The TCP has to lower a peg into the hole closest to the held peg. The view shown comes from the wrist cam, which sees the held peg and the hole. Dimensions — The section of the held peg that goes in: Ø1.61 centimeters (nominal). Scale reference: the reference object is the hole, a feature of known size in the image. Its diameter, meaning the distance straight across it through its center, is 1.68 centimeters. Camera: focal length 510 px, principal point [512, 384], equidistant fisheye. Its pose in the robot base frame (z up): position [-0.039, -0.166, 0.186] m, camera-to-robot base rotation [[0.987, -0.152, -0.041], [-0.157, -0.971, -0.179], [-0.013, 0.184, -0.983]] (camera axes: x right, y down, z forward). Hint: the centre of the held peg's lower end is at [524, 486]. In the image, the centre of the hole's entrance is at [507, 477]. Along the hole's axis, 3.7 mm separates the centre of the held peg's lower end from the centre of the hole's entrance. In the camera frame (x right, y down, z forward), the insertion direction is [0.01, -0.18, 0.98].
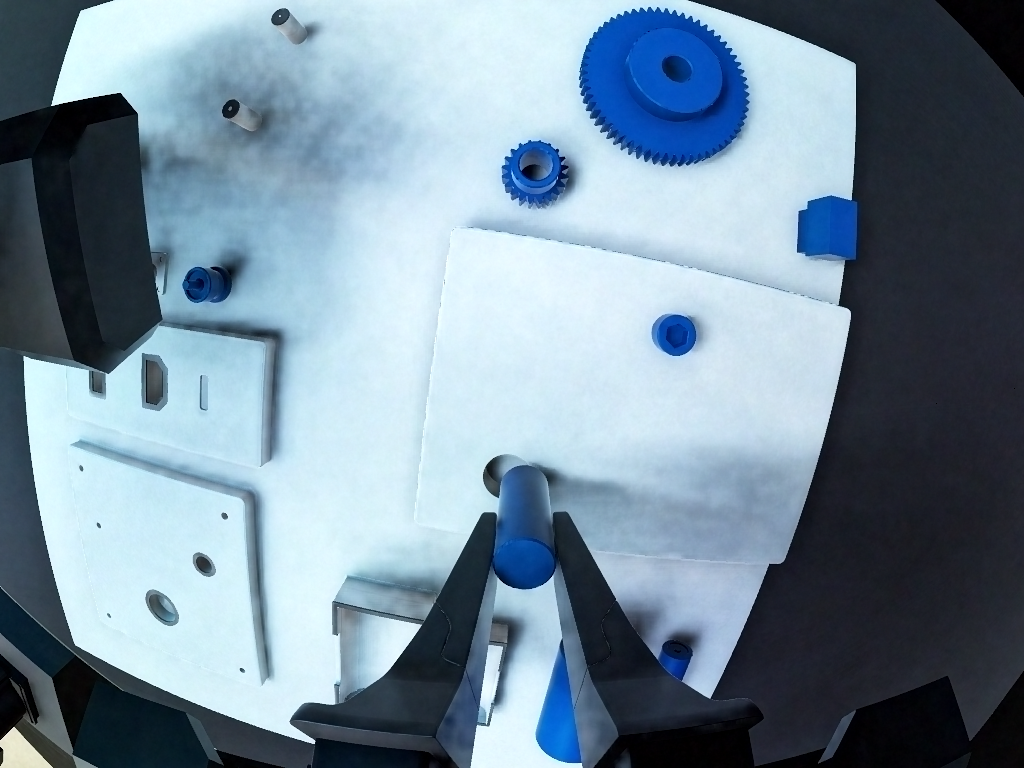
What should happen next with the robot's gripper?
Tilt the peg's rear end 2° toward the viewer, pivoting on its leading end. Shift the peg 5.8 mm to the left and 1.8 mm toward the viewer. Then guide it straight in.
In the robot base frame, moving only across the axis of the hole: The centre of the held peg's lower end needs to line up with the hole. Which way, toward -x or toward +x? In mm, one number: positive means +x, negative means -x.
-5.4
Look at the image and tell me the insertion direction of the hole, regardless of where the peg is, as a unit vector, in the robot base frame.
[0.00, 0.00, -1.00]
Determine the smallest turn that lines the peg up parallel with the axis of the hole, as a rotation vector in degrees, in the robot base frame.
[-2, 1, 0]
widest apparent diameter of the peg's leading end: 47 px
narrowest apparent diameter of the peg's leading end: 42 px
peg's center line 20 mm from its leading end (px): [524, 513]
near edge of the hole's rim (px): [507, 454]
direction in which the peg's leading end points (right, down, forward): [0.02, -0.22, 0.98]
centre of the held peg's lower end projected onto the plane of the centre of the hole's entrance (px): [524, 482]
